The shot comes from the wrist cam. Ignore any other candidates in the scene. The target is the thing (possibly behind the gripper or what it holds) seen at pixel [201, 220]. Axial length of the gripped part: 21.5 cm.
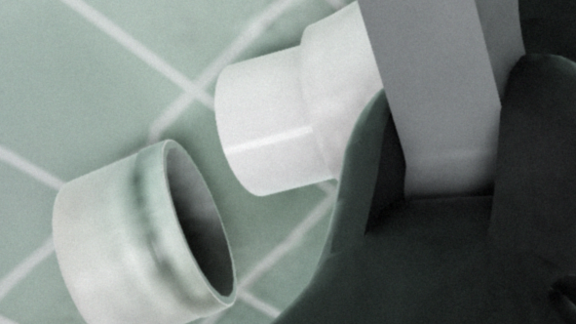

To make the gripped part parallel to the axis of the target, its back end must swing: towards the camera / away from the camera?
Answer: Away

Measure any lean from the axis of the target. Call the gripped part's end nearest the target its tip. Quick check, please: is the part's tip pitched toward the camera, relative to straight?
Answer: No

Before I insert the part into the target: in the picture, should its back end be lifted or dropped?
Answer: Lifted

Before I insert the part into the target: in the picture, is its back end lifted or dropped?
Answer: Dropped

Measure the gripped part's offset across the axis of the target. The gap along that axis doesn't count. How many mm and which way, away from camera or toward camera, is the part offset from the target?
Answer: 4.9 mm away from the camera.

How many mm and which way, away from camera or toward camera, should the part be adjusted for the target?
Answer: 4.9 mm toward the camera.

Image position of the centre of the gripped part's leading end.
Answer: (249, 129)

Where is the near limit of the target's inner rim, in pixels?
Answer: (182, 232)

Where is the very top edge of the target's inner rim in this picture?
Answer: (172, 147)

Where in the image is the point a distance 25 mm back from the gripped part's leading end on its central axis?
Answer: (354, 101)

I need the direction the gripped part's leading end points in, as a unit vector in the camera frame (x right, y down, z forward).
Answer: [-0.96, 0.26, 0.14]

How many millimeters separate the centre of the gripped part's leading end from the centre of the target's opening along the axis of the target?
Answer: 15.5 mm

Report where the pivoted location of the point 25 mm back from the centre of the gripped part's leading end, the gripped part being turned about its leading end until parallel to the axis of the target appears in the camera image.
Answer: (354, 87)

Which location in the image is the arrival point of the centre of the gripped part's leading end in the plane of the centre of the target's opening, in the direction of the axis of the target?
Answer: (182, 156)
